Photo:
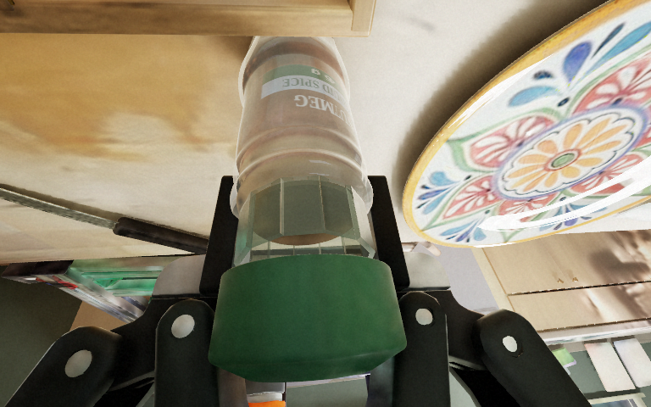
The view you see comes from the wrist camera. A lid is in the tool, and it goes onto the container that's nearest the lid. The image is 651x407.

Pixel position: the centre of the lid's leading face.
(308, 277)
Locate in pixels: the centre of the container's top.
(306, 264)
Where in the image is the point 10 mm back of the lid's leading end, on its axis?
(309, 322)
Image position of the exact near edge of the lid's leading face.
(306, 253)
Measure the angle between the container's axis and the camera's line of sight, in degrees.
67
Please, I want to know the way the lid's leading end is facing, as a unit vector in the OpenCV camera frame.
[-0.06, -0.88, 0.46]
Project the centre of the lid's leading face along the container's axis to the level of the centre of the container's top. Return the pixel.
(307, 264)
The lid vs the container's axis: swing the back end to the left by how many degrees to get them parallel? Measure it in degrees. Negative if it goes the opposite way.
-1
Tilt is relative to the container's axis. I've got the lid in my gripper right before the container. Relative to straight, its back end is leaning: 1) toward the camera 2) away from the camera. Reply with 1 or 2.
2
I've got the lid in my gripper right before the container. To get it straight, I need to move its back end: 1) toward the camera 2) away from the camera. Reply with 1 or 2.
1
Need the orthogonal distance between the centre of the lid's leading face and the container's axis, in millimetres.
0
